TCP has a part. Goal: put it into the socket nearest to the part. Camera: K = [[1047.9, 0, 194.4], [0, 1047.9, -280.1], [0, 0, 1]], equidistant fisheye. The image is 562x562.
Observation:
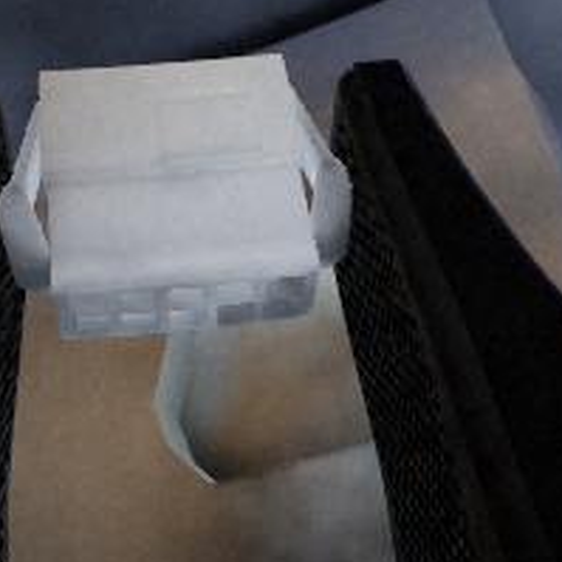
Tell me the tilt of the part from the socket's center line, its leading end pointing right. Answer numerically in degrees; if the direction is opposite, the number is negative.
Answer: -24.0
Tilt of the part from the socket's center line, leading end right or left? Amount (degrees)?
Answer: 24.0° left
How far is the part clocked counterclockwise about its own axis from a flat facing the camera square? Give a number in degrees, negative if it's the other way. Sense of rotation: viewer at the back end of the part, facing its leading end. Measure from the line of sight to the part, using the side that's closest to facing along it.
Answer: 4.4
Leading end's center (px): (174, 228)
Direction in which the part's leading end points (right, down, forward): [0.00, 0.85, 0.52]
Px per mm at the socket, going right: 8.0
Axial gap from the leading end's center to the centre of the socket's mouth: 34.4 mm
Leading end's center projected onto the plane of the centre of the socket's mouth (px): (294, 352)
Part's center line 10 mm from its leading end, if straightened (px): (128, 178)
